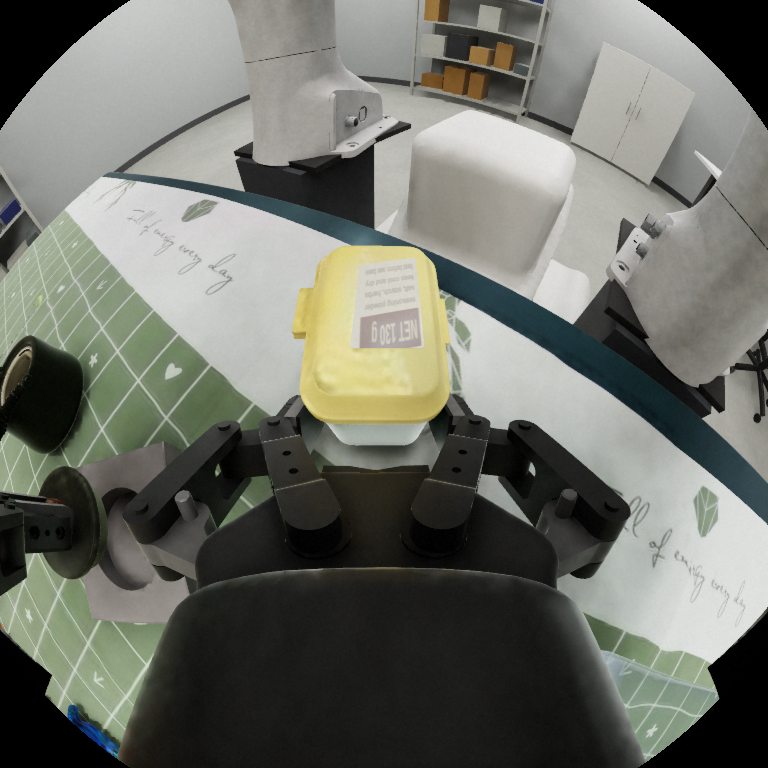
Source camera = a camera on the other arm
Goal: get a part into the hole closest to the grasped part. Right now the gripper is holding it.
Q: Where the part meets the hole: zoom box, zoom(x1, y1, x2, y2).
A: zoom(20, 420, 240, 640)
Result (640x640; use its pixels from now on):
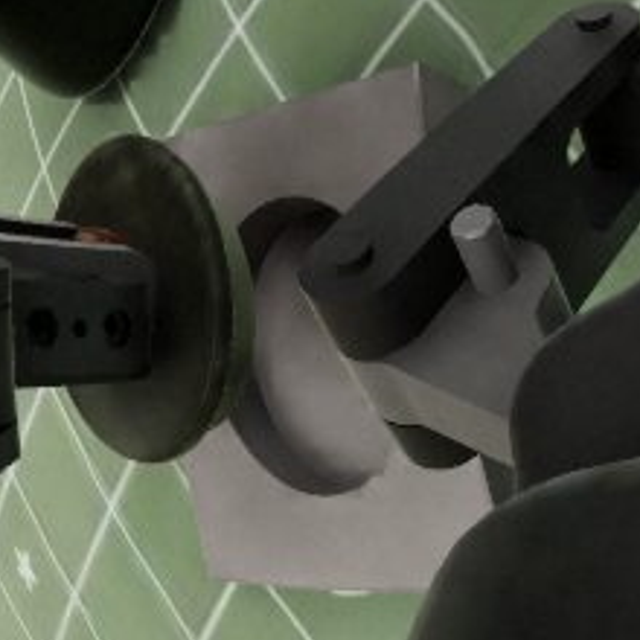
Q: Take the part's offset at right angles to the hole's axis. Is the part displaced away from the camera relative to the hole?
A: Yes
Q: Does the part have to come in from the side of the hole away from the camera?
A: Yes
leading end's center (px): (174, 304)
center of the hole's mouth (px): (297, 345)
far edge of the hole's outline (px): (207, 336)
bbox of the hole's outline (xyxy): [207, 196, 407, 496]
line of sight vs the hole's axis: 45 degrees
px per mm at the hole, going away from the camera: 3.2
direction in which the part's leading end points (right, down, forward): [-0.06, 0.43, 0.90]
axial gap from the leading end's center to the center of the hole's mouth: 28 mm
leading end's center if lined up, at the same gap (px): (200, 338)
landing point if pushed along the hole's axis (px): (270, 316)
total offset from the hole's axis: 10 mm
